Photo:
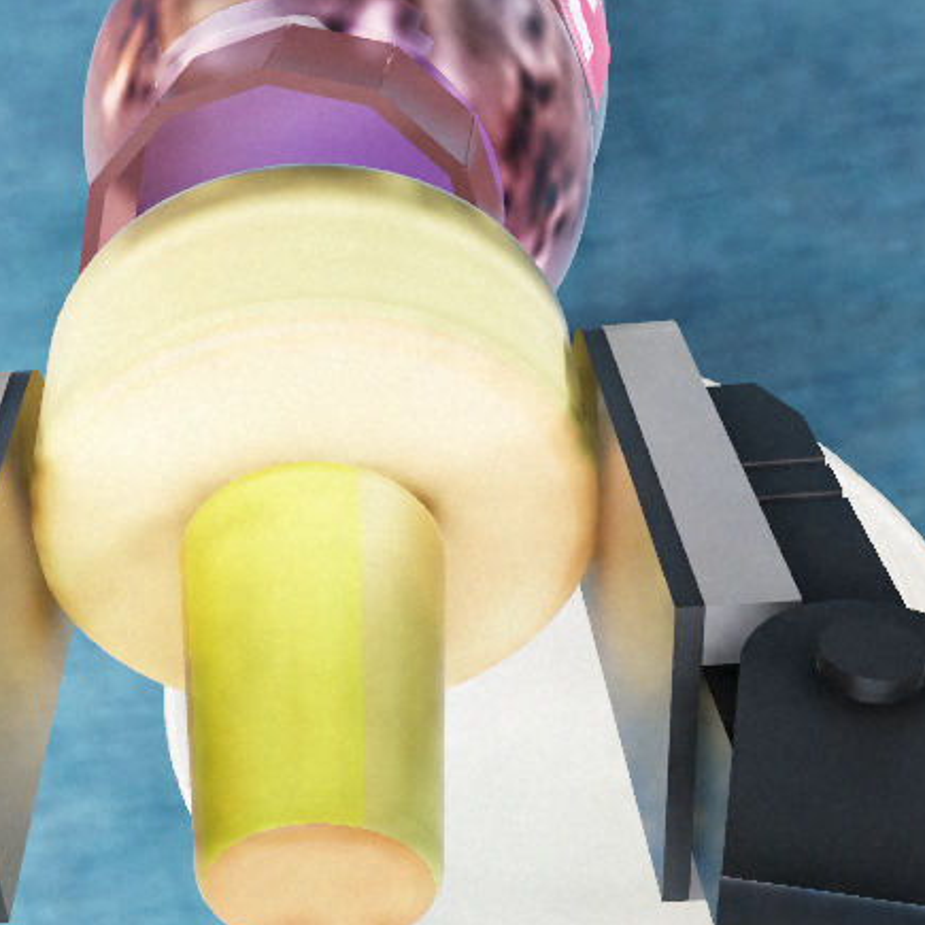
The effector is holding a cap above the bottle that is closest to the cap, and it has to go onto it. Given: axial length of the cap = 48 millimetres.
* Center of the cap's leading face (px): [306, 373]
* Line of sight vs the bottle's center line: 23°
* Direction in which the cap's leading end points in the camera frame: [0.05, -0.68, 0.73]
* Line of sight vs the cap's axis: 40°
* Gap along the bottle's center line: 8 mm
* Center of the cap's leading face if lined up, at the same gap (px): [265, 316]
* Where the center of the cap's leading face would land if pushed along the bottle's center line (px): [319, 333]

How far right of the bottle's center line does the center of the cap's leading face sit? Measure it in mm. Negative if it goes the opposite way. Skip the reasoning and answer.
+5

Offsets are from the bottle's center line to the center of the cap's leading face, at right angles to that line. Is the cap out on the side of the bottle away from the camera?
Yes

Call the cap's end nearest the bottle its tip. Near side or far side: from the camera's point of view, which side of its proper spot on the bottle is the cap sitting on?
Far side

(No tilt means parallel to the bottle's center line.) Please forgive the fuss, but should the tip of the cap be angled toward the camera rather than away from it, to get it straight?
No
